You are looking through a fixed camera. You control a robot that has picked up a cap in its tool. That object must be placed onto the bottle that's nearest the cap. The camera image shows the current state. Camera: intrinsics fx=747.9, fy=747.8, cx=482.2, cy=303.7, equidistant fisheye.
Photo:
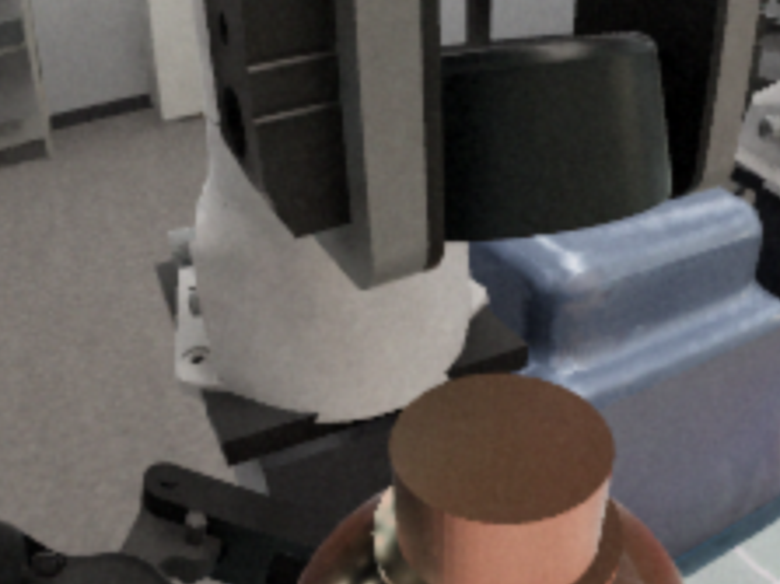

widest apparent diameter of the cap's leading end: 294 px
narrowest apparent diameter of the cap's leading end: 60 px
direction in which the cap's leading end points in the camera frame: [0.13, 0.94, 0.32]
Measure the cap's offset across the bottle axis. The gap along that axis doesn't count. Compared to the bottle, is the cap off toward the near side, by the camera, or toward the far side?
Toward the far side, 10.0 mm.
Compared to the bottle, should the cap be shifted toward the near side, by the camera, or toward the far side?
Toward the near side, 10.0 mm.
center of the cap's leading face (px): [525, 203]
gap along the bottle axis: 24.1 mm
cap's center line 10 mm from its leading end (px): [513, 108]
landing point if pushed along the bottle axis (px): [516, 386]
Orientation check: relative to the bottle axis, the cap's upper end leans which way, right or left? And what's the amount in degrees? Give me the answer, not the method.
9° left
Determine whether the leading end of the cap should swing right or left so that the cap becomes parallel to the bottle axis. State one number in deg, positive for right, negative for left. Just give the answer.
-9
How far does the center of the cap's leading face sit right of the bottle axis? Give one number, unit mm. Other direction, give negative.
+1.3
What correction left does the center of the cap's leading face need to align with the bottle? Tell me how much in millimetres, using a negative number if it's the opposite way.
+1.3
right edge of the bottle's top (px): [615, 444]
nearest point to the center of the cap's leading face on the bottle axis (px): [510, 245]
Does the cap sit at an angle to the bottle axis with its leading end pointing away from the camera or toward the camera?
toward
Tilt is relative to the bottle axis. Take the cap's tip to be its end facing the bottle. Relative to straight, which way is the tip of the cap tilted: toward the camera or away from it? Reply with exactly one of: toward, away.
toward
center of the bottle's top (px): [502, 440]
